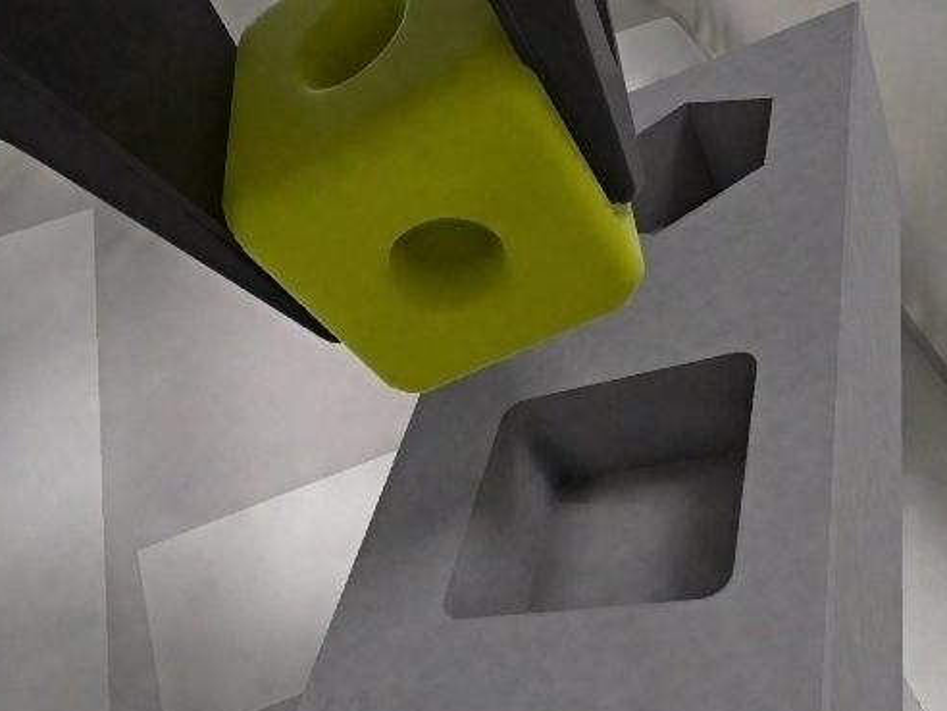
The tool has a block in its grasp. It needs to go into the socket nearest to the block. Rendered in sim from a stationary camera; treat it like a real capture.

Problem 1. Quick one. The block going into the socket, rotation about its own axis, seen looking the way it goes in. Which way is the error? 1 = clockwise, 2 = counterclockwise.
2

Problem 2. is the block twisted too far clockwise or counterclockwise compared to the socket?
counterclockwise

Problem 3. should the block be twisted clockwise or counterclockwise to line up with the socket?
clockwise

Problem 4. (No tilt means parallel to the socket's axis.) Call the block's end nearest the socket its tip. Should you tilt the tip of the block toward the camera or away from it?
toward

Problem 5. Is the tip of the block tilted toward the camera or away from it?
away

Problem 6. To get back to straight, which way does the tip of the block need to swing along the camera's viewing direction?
Toward the camera

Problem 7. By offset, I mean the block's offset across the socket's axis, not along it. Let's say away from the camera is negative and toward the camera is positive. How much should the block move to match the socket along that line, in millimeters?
+20.9 mm
